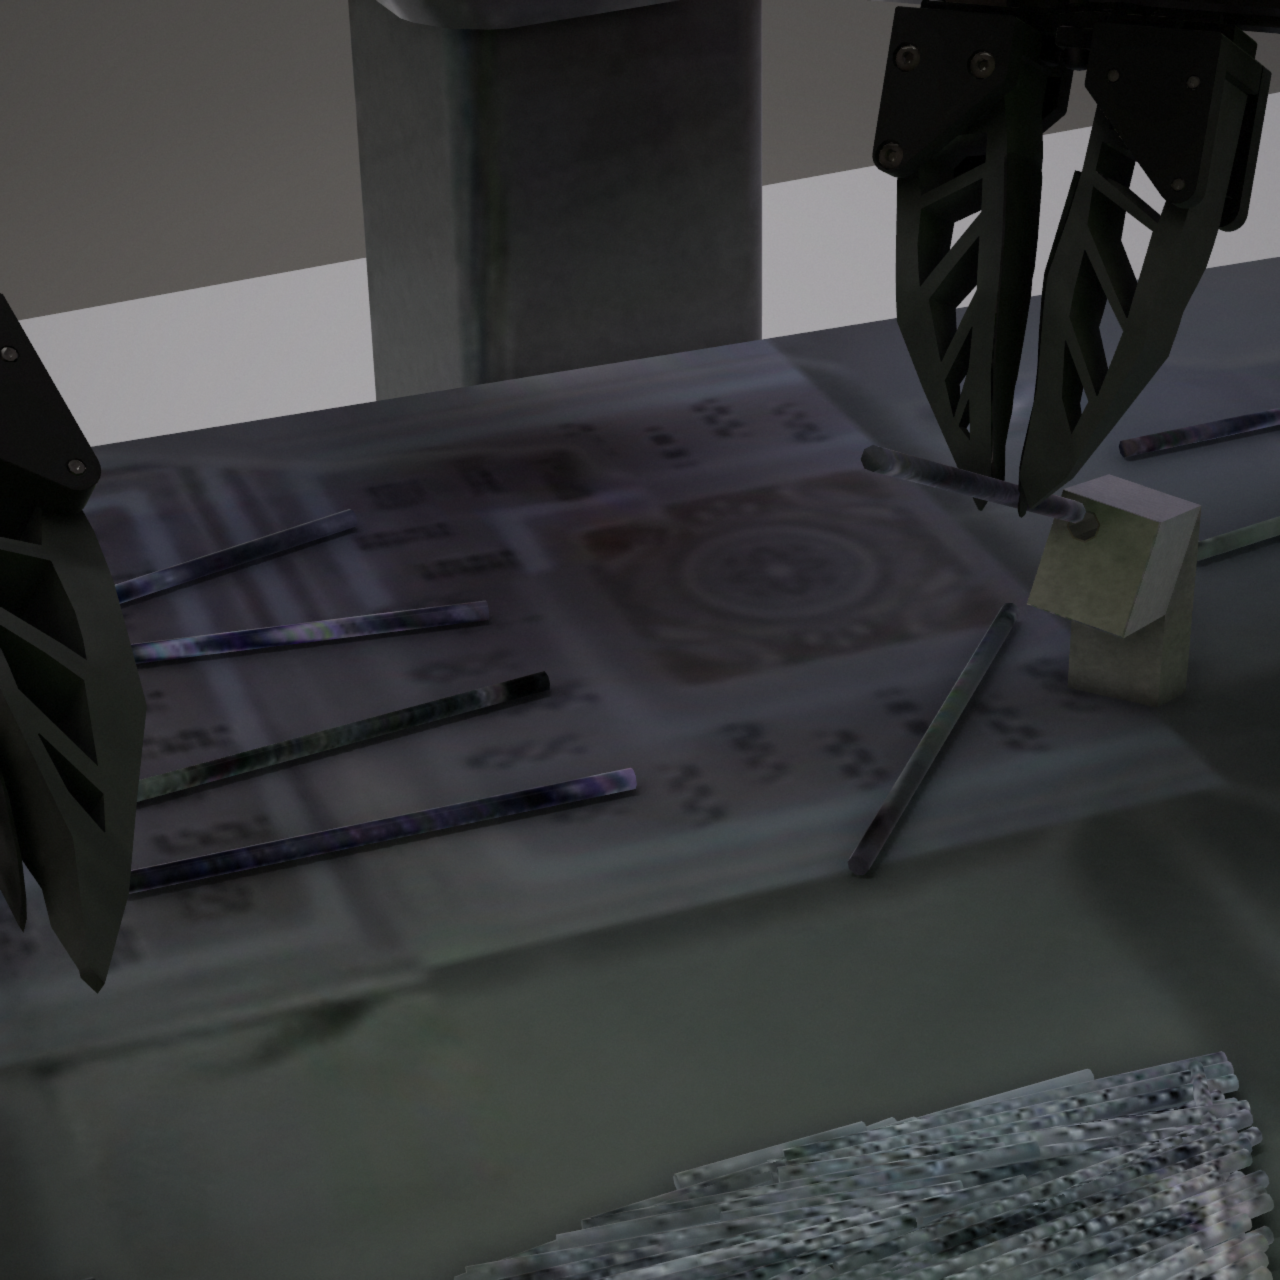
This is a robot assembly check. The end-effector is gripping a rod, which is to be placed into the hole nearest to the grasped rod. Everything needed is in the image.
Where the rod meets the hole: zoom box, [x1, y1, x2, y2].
[1020, 470, 1130, 580]
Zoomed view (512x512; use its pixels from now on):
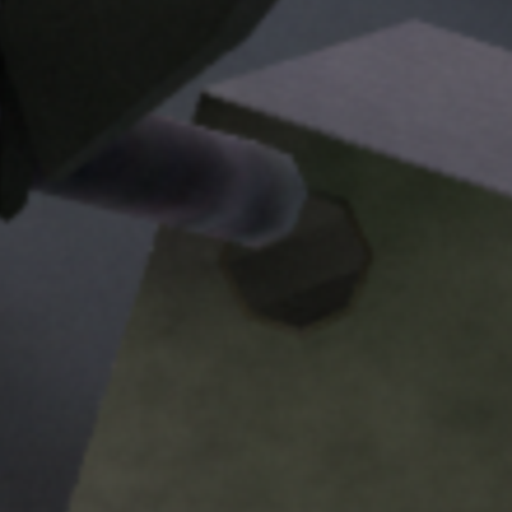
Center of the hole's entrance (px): [295, 258]
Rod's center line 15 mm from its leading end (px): [148, 166]
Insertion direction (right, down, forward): [0.37, -0.12, 0.92]
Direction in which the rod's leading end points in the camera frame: [0.45, 0.04, 0.89]
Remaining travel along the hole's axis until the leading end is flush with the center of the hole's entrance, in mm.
Can't tell exactly from nearly end-on: about 0 to 20 mm. A look from the side would settle it.
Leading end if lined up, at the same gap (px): [282, 263]
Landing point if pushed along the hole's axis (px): [269, 190]
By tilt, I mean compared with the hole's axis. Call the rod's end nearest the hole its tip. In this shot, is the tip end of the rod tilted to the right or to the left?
It's tilted to the right.
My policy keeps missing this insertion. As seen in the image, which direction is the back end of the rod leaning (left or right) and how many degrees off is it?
Left, 5 degrees
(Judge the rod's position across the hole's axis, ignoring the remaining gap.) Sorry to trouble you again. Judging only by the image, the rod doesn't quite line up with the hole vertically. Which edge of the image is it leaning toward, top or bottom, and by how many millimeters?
Top, 3 mm
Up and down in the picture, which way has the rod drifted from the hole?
Up
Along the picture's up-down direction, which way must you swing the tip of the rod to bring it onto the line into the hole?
Upward
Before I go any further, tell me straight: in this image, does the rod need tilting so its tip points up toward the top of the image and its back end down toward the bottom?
Yes
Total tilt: 11 deg
